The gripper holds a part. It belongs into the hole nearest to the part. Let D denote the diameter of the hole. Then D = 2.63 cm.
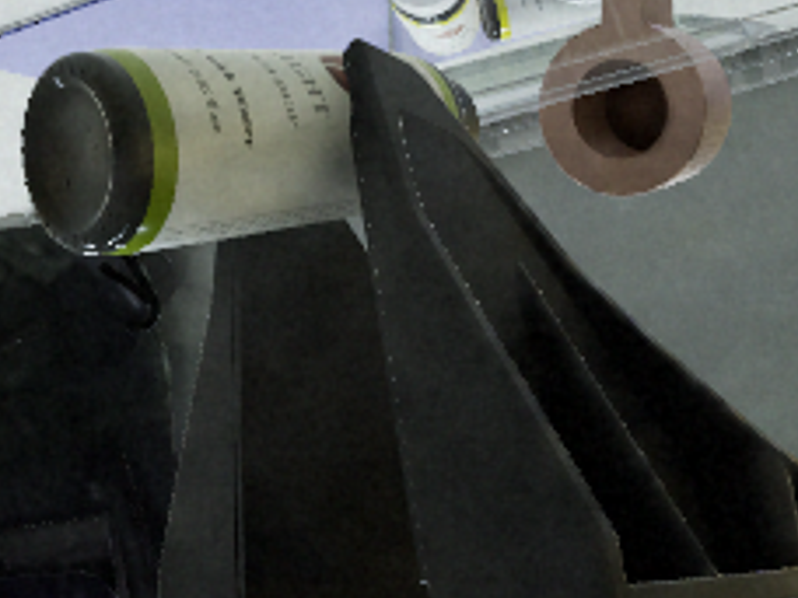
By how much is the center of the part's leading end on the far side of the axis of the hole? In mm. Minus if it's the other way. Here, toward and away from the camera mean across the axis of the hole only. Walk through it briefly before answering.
Leading end at [437, 126], hole at [619, 108]
Gap along the axis ≈ 107.4 mm
Pushed straight in, it lands at [636, 109]
Its miss has a component of 16.6 px closer to the camera
Scale that way ≈ 3.66 px/mm
Offset = 16.6 / 3.66 = 4.5 mm
So: -4.5

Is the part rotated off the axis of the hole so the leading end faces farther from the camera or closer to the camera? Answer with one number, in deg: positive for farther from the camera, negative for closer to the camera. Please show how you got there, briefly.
If it were straight, the part would be seen about 29° from end-on
It's seen about 36° from end-on
Its back end leans 36 - 29 = 7° farther from the camera, so its leading end points closer to the camera
So: -7
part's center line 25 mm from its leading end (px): [334, 134]
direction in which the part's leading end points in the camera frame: [0.61, -0.03, 0.79]
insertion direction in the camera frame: [0.50, -0.02, 0.87]
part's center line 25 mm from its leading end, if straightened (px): [352, 133]
